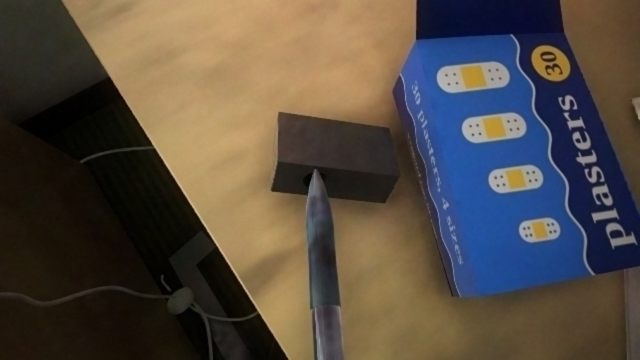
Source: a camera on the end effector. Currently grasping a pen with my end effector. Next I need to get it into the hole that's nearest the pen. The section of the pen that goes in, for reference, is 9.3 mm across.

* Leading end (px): (315, 170)
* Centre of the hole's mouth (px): (315, 180)
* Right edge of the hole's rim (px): (328, 180)
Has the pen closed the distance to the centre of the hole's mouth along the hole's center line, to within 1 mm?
Yes
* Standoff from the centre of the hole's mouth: 1 mm
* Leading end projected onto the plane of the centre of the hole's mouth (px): (315, 168)
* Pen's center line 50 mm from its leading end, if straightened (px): (323, 293)
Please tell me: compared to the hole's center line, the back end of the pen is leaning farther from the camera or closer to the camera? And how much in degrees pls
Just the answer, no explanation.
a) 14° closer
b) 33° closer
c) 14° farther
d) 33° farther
c
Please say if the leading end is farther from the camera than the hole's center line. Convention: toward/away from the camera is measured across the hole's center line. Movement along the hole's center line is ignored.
No
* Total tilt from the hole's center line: 14°
